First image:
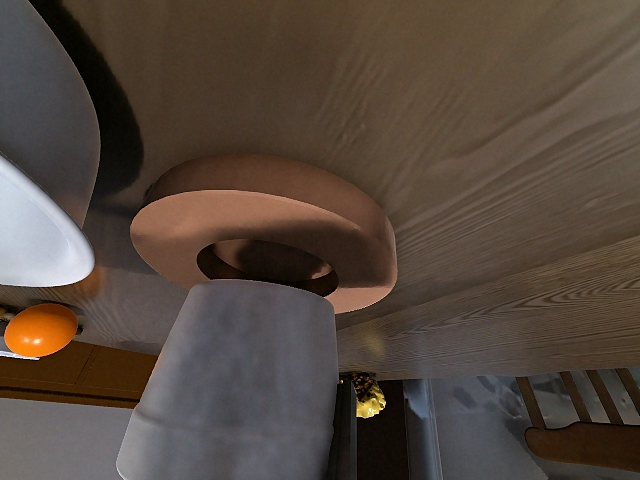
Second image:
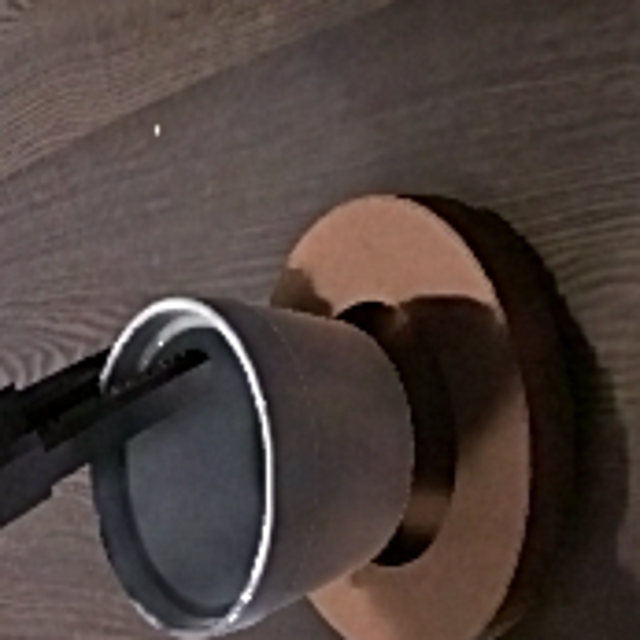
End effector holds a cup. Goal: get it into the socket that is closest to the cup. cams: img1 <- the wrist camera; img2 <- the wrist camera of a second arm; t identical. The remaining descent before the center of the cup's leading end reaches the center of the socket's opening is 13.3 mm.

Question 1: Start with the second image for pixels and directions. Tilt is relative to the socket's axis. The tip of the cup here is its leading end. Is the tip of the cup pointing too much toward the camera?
No

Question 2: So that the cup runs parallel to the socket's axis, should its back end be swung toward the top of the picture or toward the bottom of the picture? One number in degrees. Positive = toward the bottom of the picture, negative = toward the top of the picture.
+3

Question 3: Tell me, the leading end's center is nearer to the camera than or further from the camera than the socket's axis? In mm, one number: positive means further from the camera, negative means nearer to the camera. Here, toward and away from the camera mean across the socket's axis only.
+4

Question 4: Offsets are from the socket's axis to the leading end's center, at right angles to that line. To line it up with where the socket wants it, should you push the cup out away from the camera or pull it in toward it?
Pull in
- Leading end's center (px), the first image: (265, 297)
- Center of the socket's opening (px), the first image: (269, 277)
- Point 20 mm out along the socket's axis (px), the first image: (261, 312)
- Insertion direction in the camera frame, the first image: [0.09, -0.84, 0.54]
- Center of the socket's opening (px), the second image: (374, 435)
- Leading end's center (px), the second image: (334, 446)
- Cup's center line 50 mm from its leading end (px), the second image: (214, 464)
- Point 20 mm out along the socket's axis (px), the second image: (325, 446)
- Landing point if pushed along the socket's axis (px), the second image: (366, 439)
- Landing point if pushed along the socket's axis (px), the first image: (270, 274)
